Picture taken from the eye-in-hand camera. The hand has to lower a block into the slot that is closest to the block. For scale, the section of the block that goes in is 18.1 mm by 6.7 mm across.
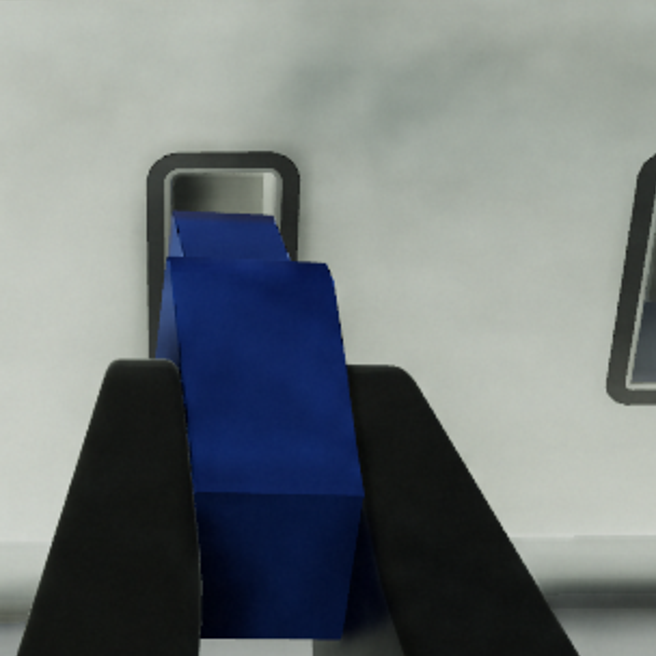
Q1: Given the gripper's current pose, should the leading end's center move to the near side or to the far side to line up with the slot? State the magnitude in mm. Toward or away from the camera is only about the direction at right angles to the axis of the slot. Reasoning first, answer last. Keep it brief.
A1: Leading end at (208, 334), slot at (221, 287)
Gap along the axis ≈ 13.3 mm
Pushed straight in, it lands at (202, 232)
Its miss has a component of 56.3 px to the near side
Scale that way ≈ 11.41 px/mm
Offset = 56.3 / 11.41 = 4.9 mm
Answer: 4.9 mm to the far side
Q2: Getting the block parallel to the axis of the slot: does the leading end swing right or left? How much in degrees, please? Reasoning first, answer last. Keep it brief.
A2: Leading end at (208, 334)
20 mm back along its center line: (253, 507)
If it were straight, that would be at (219, 533)
The difference has a component of 35.8 px right
At about 17.66 px/mm, that's 35.8 / 17.66 = 2.0 mm
Its tail end leans asin(2.0 / 20) = 6° that way, so its leading end points left
Answer: 6 degrees right
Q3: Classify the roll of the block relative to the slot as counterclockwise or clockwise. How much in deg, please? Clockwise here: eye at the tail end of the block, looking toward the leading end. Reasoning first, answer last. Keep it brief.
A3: Across its leading end, its midline runs from (158, 332) to (257, 336)
Matched to the slot, that would run from (158, 337) to (257, 331)
So it's rolled about 6° clockwise
Answer: 6 degrees clockwise
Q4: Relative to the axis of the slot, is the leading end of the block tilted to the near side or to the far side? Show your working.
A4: If it were straight, the block would be seen about 34° from end-on
It's seen about 30° from end-on
Its tail end leans 34 - 30 = 4° to the near side, so its leading end points to the far side
Answer: Far side
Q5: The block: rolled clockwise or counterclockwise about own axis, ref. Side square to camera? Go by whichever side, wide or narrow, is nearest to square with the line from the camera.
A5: Clockwise
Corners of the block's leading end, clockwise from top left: (172, 210), (273, 214), (241, 450), (146, 447)
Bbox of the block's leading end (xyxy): [146, 210, 273, 450]
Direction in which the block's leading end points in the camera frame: [-0.11, -0.42, 0.90]
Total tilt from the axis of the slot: 7 degrees
